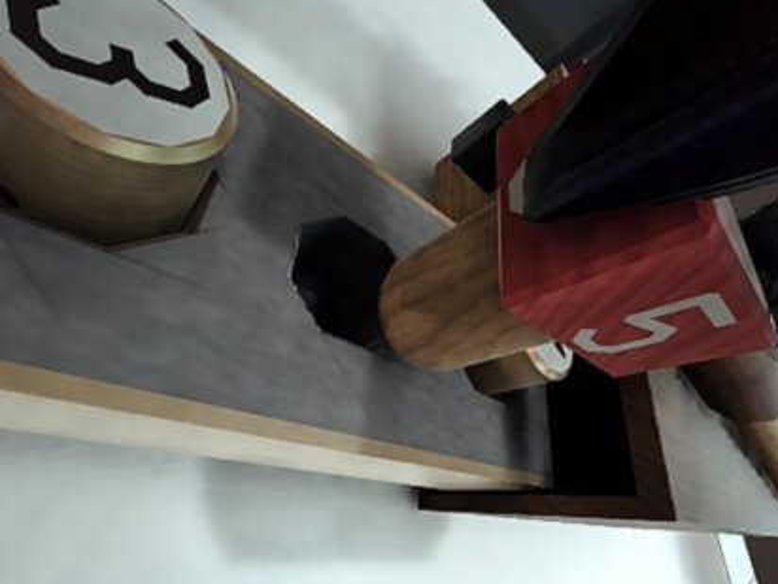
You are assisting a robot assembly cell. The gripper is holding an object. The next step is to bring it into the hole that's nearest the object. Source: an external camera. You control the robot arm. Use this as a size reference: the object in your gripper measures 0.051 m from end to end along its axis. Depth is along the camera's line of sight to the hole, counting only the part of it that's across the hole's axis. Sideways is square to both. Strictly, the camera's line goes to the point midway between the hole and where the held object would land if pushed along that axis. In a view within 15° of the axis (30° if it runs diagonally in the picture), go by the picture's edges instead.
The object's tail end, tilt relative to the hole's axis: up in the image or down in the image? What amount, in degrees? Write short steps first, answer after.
Leading end at (418, 317)
30 mm back along its center line: (553, 259)
If it were straight, that would be at (552, 257)
The difference has a component of 1.9 px down in the image
At about 6.55 px/mm, that's 1.9 / 6.55 = 0.3 mm
Its tail end leans asin(0.3 / 30) = 1° that way, so its leading end points up in the image
Answer: Down, 1°

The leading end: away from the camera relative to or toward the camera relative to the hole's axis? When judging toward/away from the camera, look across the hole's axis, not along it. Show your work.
Leading end at (418, 317), hole at (358, 279)
Gap along the axis ≈ 7.4 mm
Pushed straight in, it lands at (395, 327)
Its miss has a component of 9.6 px away from the camera
Scale that way ≈ 3.44 px/mm
Offset = 9.6 / 3.44 = 2.8 mm
Answer: Away

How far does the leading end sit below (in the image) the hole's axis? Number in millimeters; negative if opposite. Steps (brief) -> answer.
Leading end at (418, 317), hole at (358, 279)
Gap along the axis ≈ 7.4 mm
Pushed straight in, it lands at (395, 327)
Its miss has a component of 59.6 px down in the image
Scale that way ≈ 4.75 px/mm
Offset = 59.6 / 4.75 = 12.5 mm
Answer: +12.5

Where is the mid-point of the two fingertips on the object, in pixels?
(602, 245)

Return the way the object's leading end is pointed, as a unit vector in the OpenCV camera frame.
[-0.69, 0.27, 0.67]

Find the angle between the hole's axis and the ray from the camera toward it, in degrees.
43°
